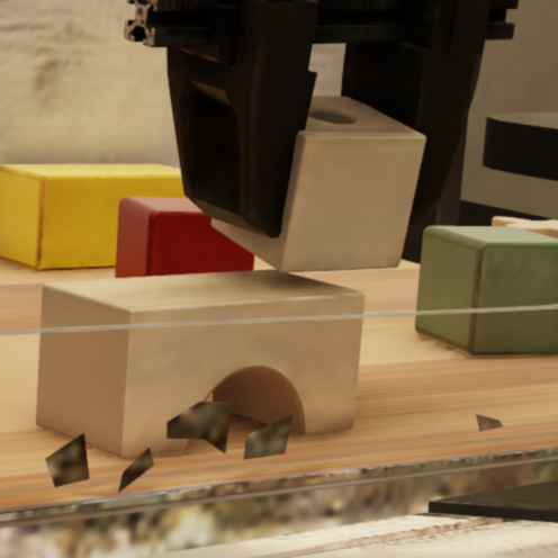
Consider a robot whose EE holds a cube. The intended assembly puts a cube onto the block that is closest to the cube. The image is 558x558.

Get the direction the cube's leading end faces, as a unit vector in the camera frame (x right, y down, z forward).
[-0.15, 0.92, 0.35]
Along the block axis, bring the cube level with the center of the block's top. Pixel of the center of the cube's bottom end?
(301, 275)
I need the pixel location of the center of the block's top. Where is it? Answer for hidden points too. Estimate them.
(207, 286)
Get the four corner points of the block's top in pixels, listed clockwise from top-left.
(39, 281), (273, 268), (369, 291), (131, 308)
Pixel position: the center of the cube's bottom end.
(304, 247)
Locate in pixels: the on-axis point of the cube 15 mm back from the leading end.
(316, 179)
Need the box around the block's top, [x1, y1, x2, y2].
[39, 268, 369, 308]
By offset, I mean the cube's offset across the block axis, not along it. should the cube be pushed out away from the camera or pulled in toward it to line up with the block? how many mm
pulled in toward the camera, 24 mm
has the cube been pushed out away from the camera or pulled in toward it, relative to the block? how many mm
pushed out away from the camera, 24 mm
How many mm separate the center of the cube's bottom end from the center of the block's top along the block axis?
6 mm
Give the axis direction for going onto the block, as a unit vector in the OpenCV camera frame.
[-0.07, 0.98, 0.19]
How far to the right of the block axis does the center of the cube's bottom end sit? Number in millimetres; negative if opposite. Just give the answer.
19
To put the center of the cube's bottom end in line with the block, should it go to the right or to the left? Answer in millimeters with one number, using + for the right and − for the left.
-19
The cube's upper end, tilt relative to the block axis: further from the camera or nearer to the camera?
nearer
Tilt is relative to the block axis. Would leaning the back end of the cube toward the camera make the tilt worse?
Yes
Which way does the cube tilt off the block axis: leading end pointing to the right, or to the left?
left
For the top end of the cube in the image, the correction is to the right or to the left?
left
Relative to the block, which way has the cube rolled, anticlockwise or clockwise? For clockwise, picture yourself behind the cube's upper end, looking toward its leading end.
clockwise
